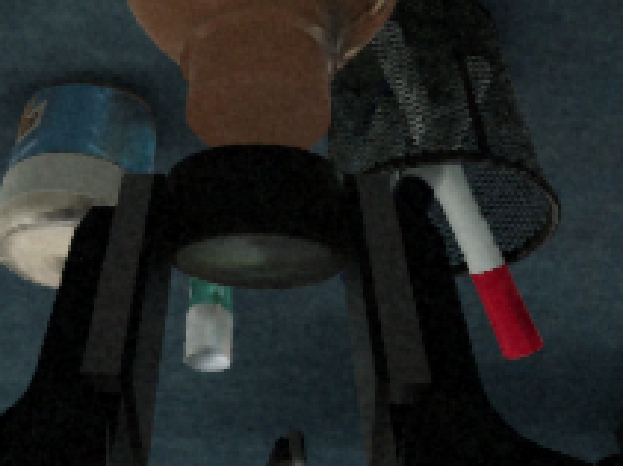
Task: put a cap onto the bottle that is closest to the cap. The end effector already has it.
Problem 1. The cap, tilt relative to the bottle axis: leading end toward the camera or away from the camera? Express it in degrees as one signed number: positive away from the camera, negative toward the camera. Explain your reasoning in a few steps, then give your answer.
Leading end at (255, 177)
10 mm back along its center line: (254, 236)
If it were straight, that would be at (254, 232)
The difference has a component of 4.9 px away from the camera
At about 3.2 px/mm, that's 4.9 / 3.2 = 1.5 mm
Its back end leans asin(1.5 / 10) = 9° that way, so its leading end points toward the camera
Answer: -9
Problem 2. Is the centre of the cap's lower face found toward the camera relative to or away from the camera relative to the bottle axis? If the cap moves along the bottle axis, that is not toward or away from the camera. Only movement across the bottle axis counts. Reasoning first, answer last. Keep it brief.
Leading end at (255, 177), bottle at (258, 118)
Gap along the axis ≈ 10.3 mm
Pushed straight on, it lands at (255, 127)
Its miss has a component of 9.7 px away from the camera
Scale that way ≈ 3.38 px/mm
Offset = 9.7 / 3.38 = 2.9 mm
Answer: Away
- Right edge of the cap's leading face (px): (344, 181)
